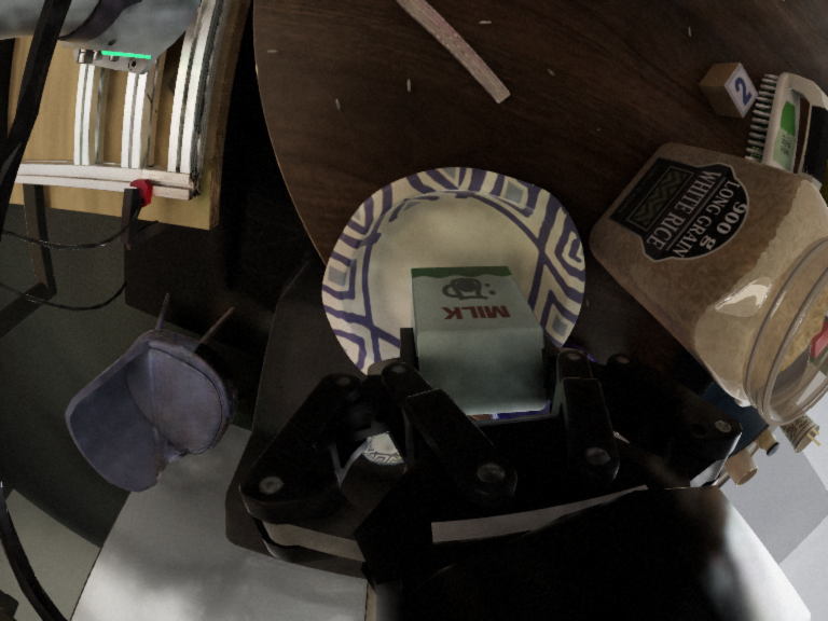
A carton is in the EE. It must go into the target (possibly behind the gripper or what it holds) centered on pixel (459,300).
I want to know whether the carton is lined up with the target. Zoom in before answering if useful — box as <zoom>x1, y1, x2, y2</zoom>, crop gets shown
<zoom>260, 60, 670, 470</zoom>
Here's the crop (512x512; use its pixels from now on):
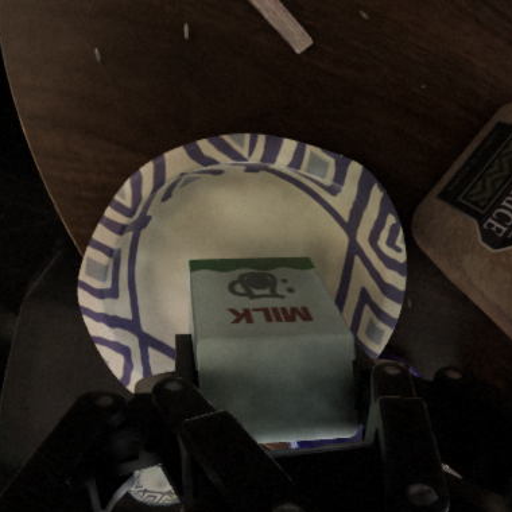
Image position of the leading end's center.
(246,307)
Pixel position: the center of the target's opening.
(249,299)
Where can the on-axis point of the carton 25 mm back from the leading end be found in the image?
(255,342)
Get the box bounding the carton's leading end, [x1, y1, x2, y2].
[187, 255, 308, 353]
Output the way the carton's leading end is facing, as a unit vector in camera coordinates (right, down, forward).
[-0.05, -0.56, 0.82]
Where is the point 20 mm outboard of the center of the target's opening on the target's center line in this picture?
(255,322)
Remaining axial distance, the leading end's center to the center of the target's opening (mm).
4.6 mm
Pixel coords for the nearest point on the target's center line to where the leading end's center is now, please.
(251,304)
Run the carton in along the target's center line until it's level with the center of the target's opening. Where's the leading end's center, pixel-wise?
(244,302)
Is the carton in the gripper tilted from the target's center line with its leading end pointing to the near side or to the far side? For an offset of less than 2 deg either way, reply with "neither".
Near side
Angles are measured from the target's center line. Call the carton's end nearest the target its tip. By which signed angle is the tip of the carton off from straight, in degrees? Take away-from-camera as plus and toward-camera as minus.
-6°
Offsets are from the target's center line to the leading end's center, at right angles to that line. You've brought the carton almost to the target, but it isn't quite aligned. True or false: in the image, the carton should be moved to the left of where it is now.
False
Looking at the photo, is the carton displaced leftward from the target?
Yes
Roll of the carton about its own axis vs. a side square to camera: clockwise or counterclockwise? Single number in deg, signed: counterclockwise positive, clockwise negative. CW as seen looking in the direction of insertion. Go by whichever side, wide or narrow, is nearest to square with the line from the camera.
-15
